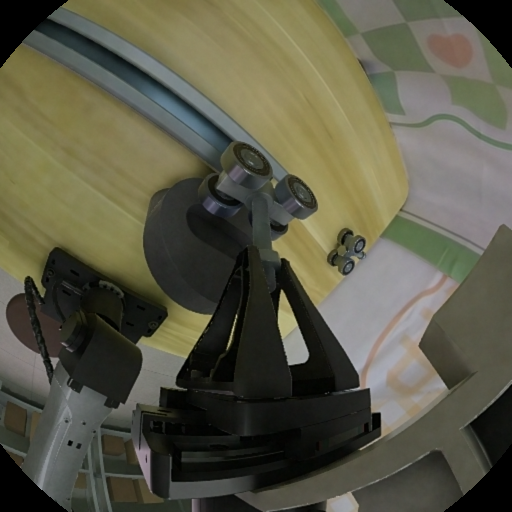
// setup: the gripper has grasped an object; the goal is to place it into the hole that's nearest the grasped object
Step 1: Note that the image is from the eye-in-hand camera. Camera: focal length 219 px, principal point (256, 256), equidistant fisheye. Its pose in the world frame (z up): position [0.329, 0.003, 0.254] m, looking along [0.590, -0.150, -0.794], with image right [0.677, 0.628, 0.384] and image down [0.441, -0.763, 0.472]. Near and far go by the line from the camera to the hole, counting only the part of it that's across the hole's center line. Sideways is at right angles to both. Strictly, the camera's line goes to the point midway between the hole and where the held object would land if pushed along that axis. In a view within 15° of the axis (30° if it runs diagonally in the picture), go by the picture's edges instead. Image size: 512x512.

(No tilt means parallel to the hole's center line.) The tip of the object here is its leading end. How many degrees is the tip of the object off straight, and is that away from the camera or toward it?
7.6°, away from the camera
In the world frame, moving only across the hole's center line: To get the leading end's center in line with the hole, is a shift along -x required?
No
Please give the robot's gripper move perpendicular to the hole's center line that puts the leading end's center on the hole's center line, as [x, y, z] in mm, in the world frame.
[6.1, -3.8, 5.7]
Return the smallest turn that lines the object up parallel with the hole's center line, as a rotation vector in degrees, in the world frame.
[-2, 6, -9]
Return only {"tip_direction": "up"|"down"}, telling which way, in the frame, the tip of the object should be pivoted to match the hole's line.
{"tip_direction": "up"}
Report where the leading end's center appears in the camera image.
(242, 211)
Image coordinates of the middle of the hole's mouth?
(225, 236)
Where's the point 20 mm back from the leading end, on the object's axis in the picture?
(256, 197)
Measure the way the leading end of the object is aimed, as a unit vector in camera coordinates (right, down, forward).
[-0.59, 0.42, 0.69]
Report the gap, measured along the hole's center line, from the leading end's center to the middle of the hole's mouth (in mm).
27.1
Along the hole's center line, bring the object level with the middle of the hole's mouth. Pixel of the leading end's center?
(220, 226)
